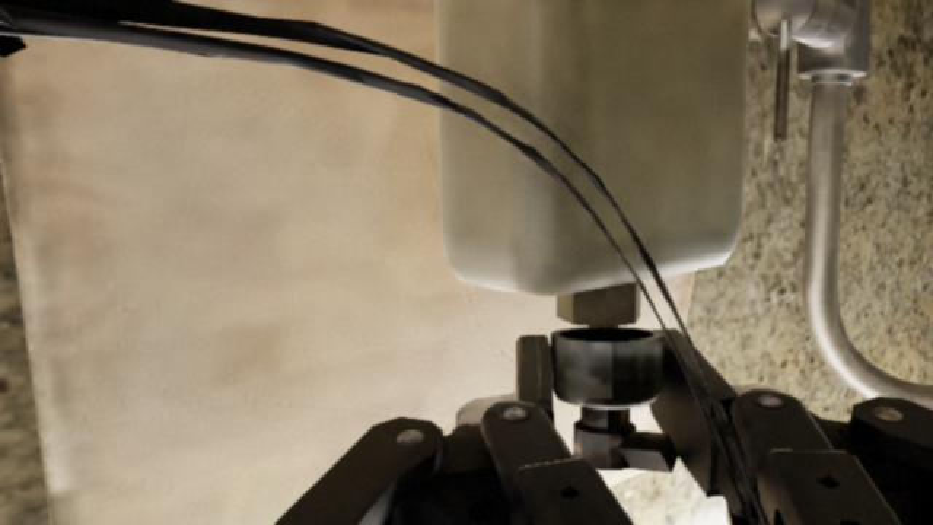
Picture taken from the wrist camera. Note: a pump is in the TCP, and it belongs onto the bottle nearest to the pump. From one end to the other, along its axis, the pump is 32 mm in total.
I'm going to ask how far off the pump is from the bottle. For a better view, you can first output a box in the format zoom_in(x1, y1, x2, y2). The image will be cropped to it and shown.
zoom_in(490, 255, 760, 525)
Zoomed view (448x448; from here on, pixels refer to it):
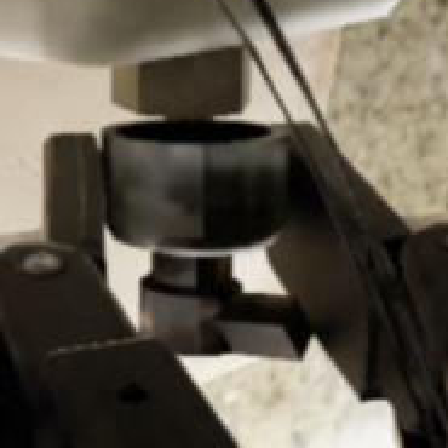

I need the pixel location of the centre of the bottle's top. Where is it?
[180, 102]

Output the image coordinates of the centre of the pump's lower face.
[192, 126]

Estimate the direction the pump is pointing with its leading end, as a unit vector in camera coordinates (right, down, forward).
[0.00, -1.00, -0.08]

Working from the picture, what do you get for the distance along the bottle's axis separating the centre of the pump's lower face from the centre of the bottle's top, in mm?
2.1 mm

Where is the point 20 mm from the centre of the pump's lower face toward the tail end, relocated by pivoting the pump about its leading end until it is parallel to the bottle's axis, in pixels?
[189, 263]

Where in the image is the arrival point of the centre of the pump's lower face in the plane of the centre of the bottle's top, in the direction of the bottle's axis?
[192, 112]

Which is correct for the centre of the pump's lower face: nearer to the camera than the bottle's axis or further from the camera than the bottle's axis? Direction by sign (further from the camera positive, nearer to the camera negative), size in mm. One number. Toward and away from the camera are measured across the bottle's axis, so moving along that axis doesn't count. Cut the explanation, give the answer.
-5.5

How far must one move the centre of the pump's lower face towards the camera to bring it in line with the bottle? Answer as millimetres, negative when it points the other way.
-5.5

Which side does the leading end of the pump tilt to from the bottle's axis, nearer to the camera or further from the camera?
further

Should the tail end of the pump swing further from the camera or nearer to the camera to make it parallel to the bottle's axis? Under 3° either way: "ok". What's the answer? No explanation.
further
